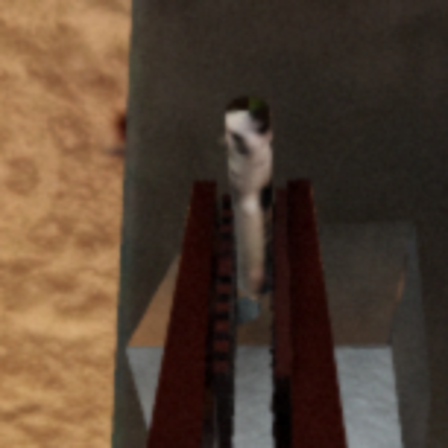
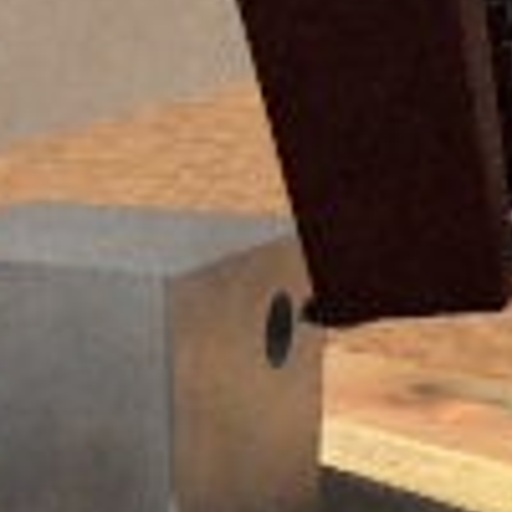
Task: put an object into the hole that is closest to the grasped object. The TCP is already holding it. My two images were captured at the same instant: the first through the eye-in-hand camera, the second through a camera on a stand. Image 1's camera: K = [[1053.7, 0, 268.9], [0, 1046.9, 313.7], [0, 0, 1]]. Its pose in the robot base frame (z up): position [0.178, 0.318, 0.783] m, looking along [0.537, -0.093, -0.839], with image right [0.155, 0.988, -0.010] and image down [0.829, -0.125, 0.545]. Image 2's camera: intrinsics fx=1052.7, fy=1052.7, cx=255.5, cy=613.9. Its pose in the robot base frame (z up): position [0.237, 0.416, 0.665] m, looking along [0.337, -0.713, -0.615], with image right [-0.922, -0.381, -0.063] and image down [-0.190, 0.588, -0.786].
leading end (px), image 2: (299, 315)
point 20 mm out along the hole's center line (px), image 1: (218, 223)
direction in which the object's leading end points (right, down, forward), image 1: [0.01, 0.54, 0.84]
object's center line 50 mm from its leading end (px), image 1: (248, 117)
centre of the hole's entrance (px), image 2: (279, 331)
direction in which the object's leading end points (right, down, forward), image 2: [-0.76, 0.07, 0.65]
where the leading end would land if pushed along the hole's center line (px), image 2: (263, 312)

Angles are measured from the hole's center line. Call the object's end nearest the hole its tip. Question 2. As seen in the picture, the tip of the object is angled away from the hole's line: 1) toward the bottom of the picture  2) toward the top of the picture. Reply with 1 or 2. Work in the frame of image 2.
1

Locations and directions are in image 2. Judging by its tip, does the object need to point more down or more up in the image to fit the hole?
up
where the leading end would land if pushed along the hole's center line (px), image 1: (260, 320)
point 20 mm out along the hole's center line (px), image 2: (425, 346)
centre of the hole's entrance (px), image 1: (236, 311)
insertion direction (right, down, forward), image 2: [-0.92, -0.19, 0.34]
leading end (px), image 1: (256, 299)

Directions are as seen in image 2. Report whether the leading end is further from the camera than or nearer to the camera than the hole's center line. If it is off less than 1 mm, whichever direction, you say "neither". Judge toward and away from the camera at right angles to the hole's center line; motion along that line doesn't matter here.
nearer

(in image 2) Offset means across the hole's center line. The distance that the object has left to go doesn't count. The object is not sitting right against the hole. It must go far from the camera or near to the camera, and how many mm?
Far from the camera, by 6.3 mm.

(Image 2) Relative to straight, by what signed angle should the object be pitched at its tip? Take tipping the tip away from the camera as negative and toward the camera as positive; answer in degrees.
+18°

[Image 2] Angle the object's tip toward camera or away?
toward

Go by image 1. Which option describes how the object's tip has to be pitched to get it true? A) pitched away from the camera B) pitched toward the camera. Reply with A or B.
B

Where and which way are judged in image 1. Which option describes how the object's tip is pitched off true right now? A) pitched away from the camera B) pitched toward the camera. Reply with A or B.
A
